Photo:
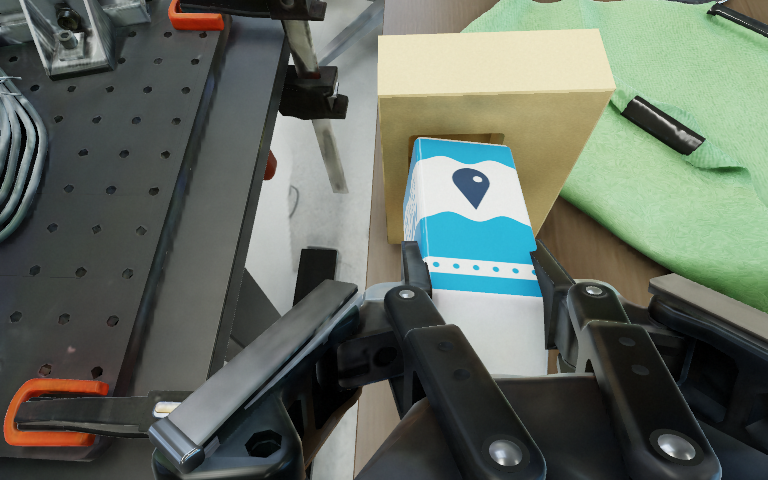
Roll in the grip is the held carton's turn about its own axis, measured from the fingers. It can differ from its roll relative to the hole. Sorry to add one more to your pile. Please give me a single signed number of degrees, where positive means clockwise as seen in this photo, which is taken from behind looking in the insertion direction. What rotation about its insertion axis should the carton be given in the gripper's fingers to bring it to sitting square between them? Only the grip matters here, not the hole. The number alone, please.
-7
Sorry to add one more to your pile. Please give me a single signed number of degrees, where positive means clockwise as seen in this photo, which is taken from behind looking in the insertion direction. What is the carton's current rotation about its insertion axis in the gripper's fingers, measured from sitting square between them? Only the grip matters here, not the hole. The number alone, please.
7
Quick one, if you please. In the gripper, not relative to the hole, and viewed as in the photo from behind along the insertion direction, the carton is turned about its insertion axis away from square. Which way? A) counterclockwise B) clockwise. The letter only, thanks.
B
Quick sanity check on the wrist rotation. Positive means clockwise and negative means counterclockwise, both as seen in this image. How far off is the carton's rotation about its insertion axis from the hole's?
8°
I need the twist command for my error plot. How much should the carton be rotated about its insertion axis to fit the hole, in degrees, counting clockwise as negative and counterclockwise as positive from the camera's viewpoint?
8°
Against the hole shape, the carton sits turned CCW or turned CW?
CW
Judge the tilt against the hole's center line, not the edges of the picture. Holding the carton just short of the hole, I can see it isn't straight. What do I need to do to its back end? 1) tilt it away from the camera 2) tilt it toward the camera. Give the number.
1
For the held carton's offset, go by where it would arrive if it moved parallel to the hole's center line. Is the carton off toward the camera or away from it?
toward
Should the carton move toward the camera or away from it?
away
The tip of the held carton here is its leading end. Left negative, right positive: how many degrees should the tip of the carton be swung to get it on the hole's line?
2°
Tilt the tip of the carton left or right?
Right
